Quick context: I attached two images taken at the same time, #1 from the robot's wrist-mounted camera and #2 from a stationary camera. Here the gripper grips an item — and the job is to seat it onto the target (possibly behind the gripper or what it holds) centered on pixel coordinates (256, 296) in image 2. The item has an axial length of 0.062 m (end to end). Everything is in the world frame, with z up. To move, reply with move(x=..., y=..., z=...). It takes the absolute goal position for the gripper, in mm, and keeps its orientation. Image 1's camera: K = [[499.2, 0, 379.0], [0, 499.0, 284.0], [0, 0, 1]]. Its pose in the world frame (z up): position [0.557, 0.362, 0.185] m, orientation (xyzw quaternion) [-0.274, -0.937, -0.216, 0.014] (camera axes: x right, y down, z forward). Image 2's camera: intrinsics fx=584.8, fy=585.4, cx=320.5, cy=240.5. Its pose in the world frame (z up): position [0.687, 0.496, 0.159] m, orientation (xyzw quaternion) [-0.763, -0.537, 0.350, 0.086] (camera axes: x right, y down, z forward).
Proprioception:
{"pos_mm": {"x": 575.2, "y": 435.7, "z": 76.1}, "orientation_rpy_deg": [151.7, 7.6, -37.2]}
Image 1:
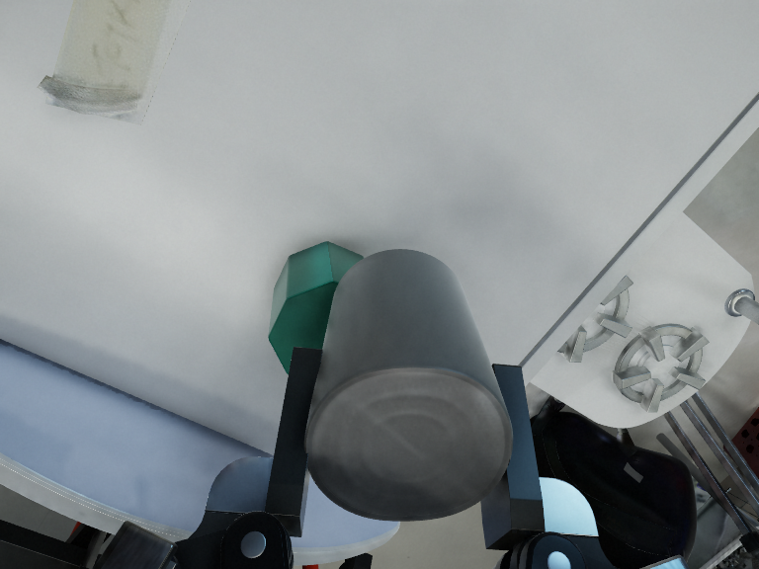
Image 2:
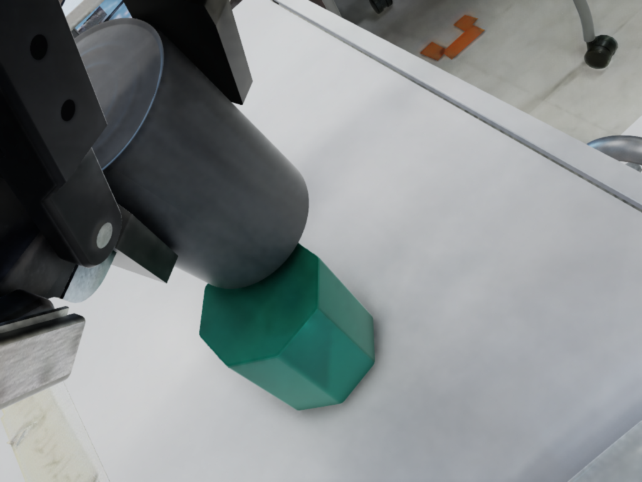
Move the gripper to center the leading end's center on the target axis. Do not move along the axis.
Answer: move(x=599.4, y=433.6, z=76.1)

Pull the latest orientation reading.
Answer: [151.7, 7.6, -37.2]
